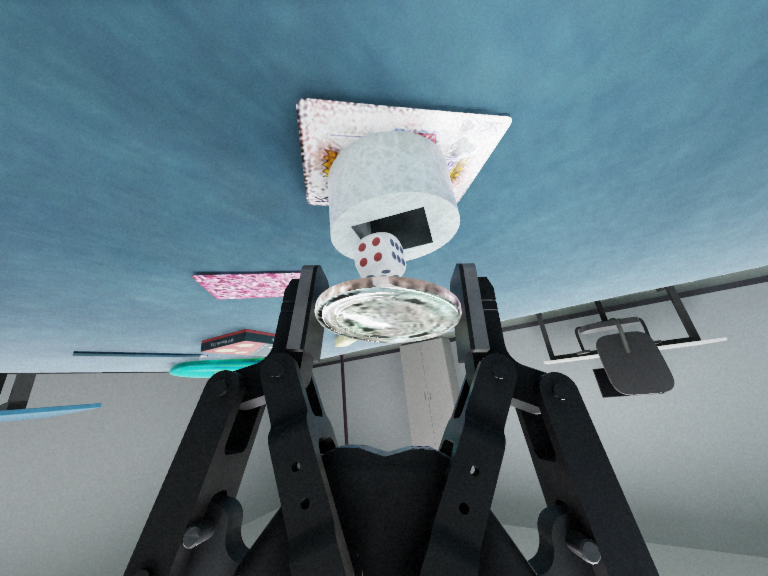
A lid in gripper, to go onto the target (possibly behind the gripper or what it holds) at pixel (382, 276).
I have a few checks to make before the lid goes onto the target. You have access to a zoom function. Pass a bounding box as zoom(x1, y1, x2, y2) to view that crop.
zoom(290, 160, 540, 410)
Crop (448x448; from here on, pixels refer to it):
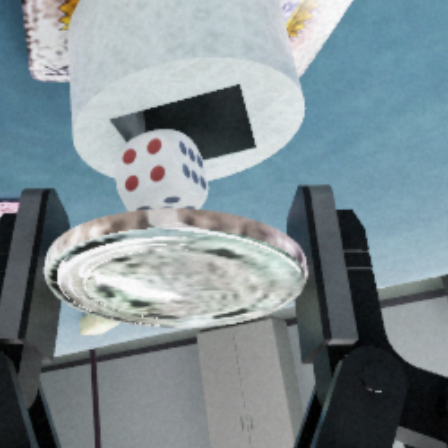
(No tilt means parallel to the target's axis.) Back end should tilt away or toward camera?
away
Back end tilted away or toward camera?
toward
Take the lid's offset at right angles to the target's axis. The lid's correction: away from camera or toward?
Toward the camera.
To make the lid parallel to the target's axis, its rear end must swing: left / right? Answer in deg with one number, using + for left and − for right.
-7
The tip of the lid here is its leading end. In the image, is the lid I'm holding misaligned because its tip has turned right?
Yes
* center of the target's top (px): (166, 209)
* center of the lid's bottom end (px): (175, 274)
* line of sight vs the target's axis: 67°
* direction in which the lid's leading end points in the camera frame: [0.02, -0.88, 0.48]
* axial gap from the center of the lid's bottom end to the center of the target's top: 15.6 mm
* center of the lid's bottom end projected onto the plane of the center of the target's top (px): (168, 213)
